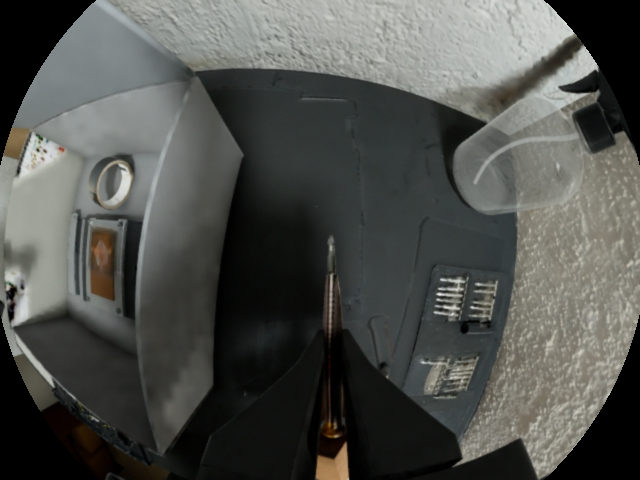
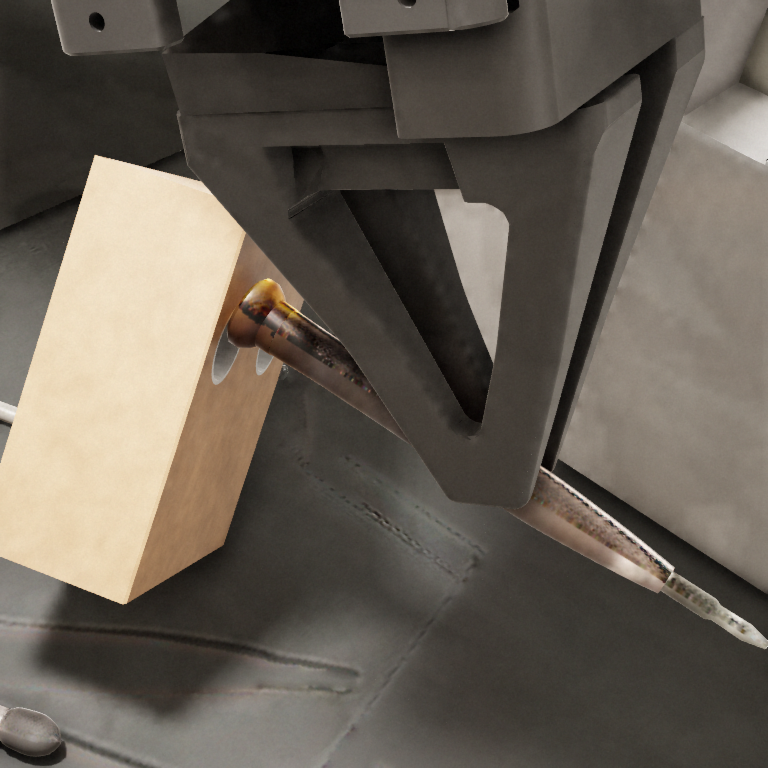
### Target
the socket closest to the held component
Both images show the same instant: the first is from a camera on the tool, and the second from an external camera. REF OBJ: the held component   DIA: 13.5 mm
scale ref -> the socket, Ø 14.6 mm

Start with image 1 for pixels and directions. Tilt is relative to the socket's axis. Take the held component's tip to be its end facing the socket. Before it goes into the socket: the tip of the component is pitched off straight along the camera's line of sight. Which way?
Toward the lens
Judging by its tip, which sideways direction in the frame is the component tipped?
Left
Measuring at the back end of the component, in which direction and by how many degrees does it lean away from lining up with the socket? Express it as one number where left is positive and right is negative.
-11°
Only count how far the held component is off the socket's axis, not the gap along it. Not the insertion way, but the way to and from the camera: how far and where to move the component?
8.6 mm farther from the camera
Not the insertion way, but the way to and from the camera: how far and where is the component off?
8.6 mm too close to the camera
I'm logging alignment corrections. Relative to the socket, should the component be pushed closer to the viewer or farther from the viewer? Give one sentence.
It should be pushed farther from the viewer.
